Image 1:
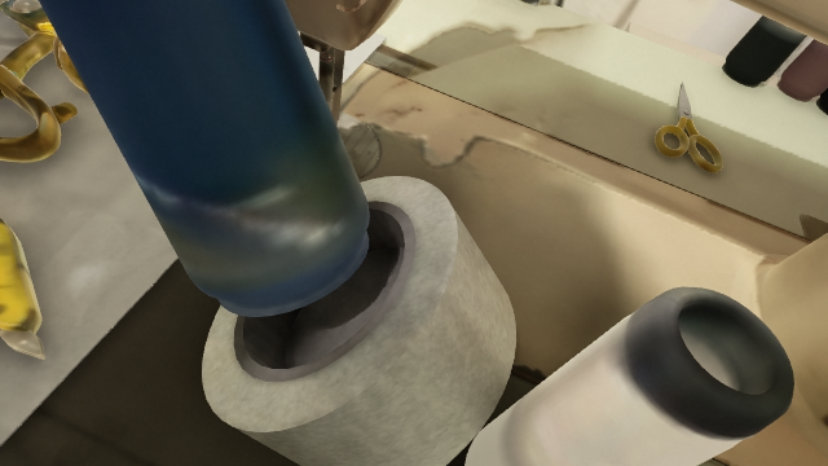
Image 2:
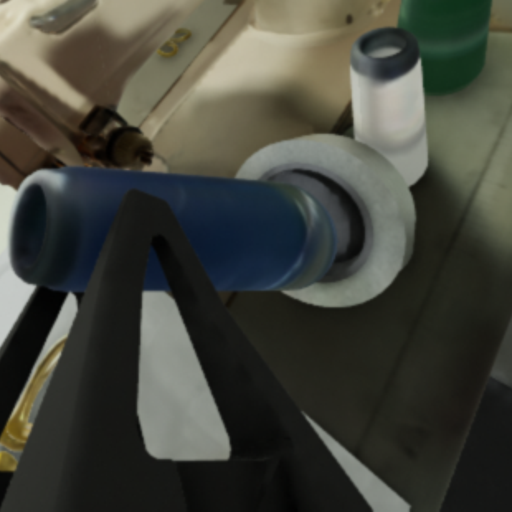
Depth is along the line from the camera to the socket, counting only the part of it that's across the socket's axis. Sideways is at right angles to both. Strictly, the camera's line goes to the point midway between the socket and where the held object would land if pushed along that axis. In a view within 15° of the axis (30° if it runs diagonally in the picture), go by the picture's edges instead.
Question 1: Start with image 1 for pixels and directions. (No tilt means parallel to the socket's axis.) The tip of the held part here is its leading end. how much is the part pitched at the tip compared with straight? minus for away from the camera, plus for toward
-3°
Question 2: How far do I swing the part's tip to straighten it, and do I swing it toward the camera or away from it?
3°, toward the camera
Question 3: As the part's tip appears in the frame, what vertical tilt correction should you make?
Tip tilted up
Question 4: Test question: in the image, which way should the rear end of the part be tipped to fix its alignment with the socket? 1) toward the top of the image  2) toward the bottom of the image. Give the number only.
2
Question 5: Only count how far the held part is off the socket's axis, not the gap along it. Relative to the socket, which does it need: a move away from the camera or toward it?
toward
